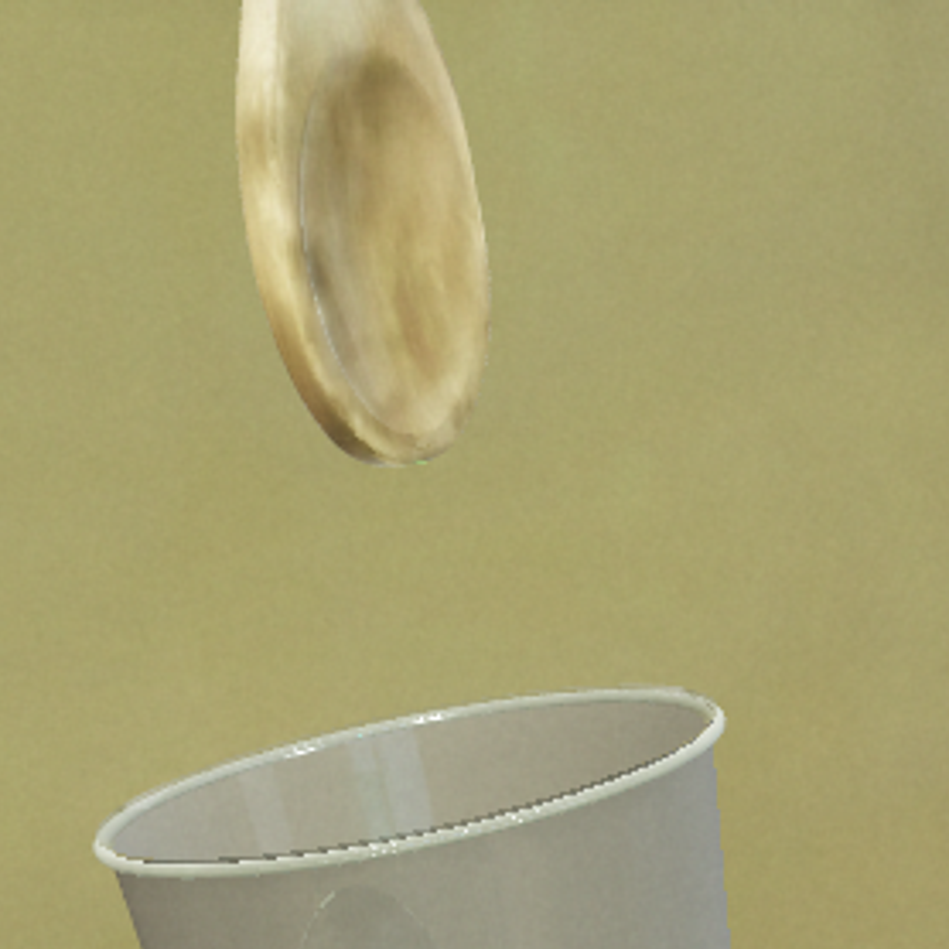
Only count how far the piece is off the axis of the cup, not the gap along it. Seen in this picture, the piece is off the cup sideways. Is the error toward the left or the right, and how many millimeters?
Toward the right, 10.1 mm

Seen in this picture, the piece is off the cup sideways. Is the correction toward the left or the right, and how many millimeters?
Toward the left, 10.1 mm

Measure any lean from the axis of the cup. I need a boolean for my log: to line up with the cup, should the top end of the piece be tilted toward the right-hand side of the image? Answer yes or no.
no

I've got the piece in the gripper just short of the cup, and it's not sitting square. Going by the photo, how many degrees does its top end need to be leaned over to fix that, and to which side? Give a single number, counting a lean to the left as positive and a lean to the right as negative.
3°

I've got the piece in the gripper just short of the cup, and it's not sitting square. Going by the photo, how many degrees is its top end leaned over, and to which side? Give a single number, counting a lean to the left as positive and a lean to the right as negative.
-3°
